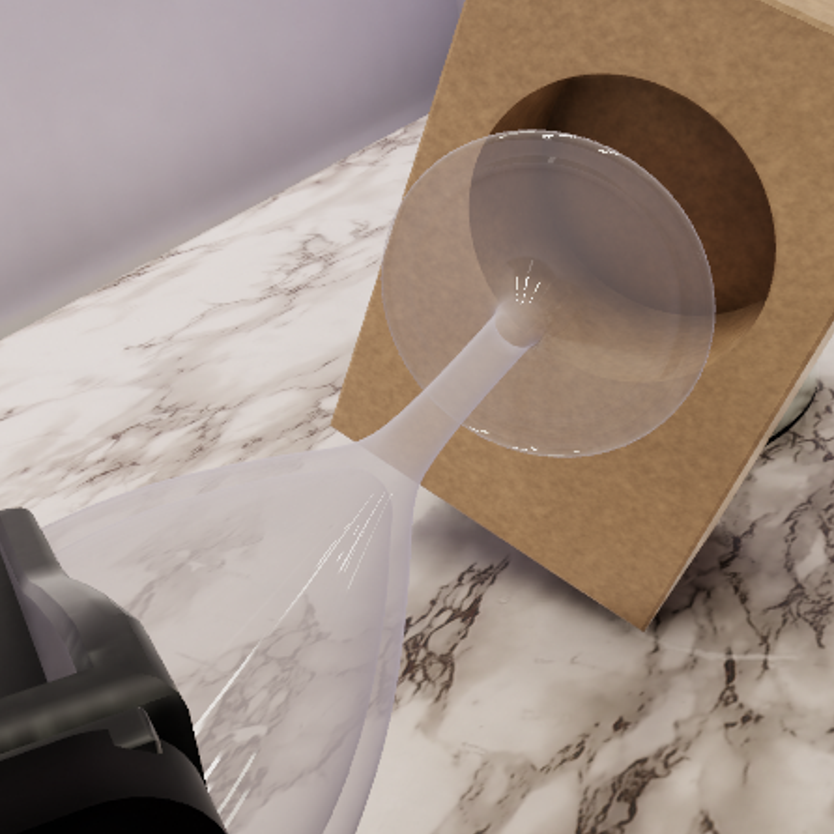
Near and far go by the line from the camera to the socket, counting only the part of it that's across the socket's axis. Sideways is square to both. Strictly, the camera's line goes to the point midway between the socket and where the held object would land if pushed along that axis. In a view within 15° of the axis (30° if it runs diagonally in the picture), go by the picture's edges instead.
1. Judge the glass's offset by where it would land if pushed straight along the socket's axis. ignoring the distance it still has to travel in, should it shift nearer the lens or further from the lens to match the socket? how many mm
nearer the lens, 3.1 mm
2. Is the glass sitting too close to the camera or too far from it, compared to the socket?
Too far
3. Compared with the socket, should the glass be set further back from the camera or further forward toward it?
Further forward
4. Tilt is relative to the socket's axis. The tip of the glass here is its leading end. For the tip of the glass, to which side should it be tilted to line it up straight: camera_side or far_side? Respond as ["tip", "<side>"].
["tip", "camera_side"]
